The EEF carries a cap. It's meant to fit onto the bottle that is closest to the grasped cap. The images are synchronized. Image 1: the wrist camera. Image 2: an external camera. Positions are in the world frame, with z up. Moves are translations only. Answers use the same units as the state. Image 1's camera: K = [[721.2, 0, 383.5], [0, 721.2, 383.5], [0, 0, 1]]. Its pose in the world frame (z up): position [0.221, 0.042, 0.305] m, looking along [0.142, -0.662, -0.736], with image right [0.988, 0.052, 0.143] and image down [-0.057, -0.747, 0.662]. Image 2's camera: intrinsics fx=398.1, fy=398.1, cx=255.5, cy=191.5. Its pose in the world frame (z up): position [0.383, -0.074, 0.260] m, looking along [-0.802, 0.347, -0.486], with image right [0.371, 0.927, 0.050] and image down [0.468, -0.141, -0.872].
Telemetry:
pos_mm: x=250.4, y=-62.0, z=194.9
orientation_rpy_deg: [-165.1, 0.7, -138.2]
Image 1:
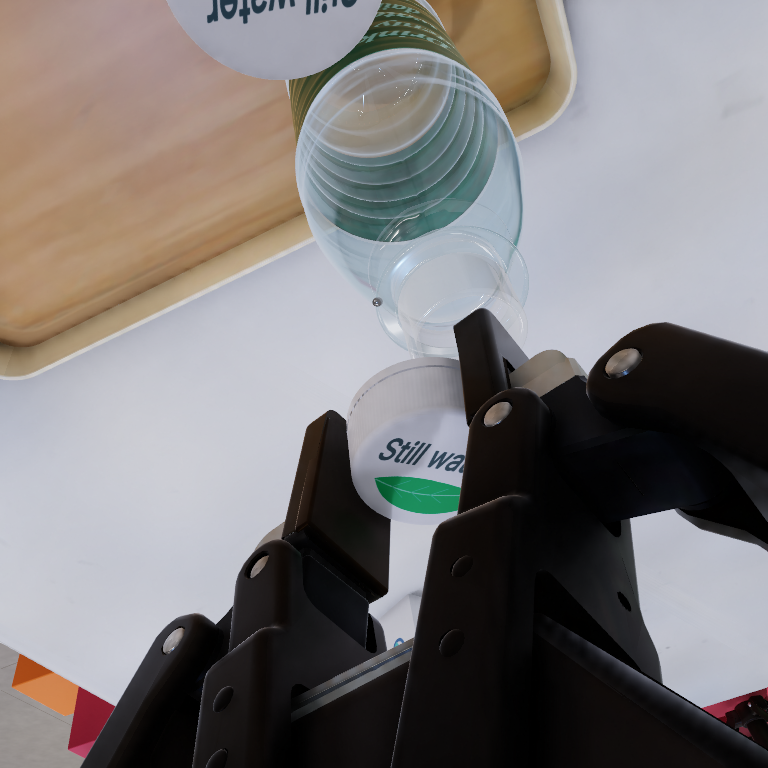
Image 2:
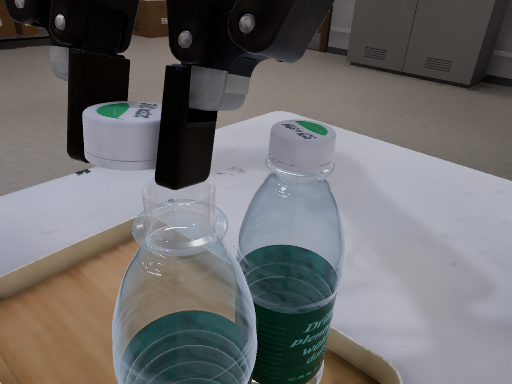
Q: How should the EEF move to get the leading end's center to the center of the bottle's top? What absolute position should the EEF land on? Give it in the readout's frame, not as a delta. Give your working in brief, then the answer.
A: Now at x=250.4, y=-62.0, z=194.9
Move by x=9.8, y=12.5, z=-9.6
x: 250.4 + 9.8 = 260.2
y: -62.0 + 12.5 = -49.5
z: 194.9 - 9.6 = 185.3
Answer: x=260.2, y=-49.5, z=185.3
